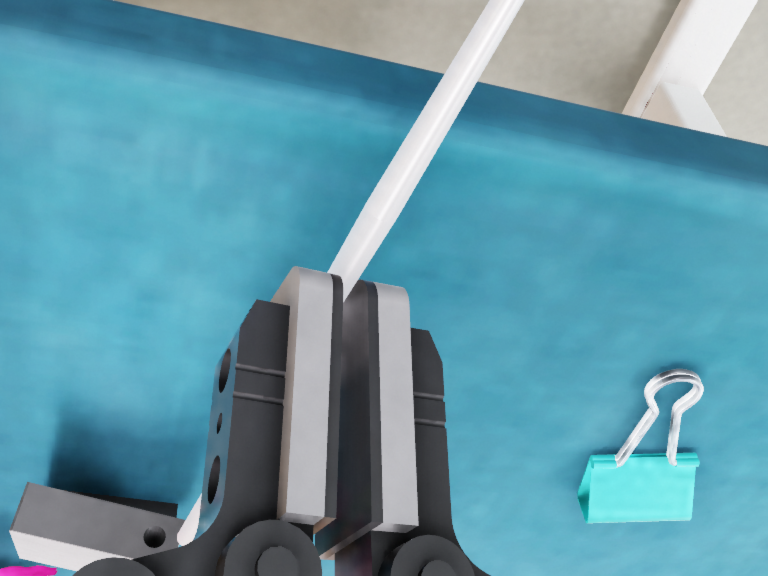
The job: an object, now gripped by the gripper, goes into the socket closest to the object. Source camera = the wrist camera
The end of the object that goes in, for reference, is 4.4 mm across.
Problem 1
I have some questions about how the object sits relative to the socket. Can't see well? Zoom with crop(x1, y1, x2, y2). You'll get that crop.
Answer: crop(120, 436, 260, 576)
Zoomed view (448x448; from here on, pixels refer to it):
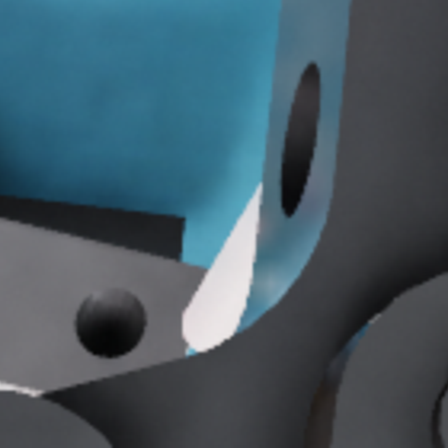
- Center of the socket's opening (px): (110, 322)
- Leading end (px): (210, 329)
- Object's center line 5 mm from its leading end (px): (226, 301)
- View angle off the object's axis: 25 degrees
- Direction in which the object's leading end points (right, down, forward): [-0.39, 0.59, 0.71]
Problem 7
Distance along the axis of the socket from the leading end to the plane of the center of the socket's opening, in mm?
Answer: Can't tell exactly when looking along the axis: about 5 to 30 mm. A look from the side would settle it.
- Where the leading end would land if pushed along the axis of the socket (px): (193, 363)
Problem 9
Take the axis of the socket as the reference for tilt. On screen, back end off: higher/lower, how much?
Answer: Higher, 12°
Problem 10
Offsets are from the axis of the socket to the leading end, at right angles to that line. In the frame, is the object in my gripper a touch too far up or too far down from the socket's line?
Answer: down
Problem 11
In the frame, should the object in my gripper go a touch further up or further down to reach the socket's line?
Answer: up
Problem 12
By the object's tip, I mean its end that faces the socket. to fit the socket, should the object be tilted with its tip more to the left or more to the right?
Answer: right
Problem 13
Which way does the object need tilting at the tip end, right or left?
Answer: Right
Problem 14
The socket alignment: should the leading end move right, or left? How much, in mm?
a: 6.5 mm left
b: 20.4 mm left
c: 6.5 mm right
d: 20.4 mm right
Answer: a
